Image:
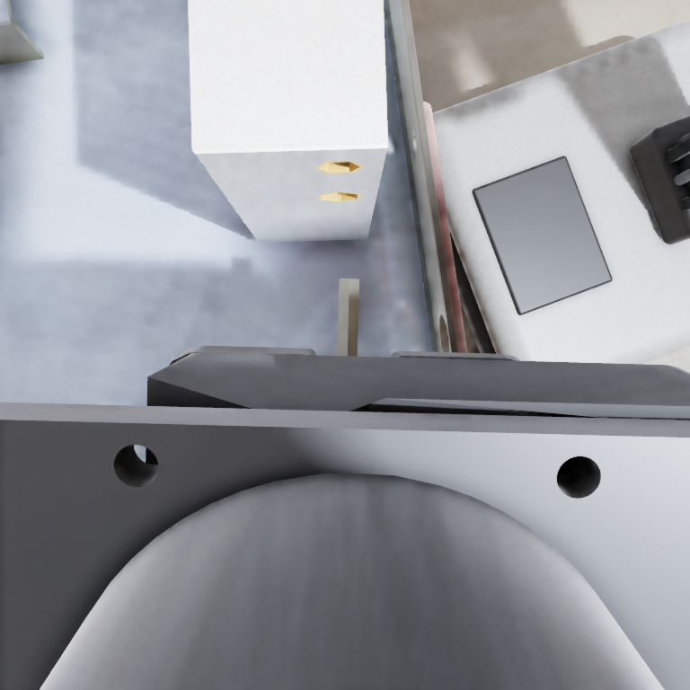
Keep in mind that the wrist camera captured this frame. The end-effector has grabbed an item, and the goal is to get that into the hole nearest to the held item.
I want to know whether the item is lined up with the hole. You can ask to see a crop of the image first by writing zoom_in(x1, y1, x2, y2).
zoom_in(220, 160, 480, 420)
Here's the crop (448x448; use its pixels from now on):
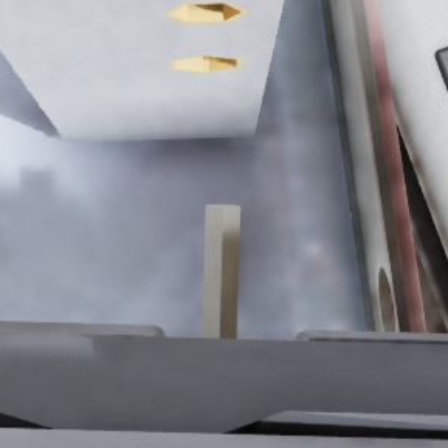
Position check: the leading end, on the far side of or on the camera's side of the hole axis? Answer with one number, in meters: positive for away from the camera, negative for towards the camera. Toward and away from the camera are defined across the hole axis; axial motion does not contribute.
-0.002
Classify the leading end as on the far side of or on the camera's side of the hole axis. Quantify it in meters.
camera's side, 0.002 m
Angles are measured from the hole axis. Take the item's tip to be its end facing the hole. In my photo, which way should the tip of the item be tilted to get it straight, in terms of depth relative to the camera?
Away from the camera
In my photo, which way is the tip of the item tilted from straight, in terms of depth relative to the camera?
Toward the camera
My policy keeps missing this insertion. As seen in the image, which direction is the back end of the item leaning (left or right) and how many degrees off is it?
Left, 4 degrees
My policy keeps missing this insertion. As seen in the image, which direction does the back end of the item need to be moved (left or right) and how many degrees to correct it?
Right, 4 degrees
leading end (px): (223, 205)
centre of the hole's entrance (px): (206, 64)
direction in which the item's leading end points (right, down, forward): [0.04, -0.98, -0.19]
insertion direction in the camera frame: [-0.03, -1.00, 0.02]
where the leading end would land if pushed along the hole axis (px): (218, 60)
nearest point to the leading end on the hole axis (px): (210, 207)
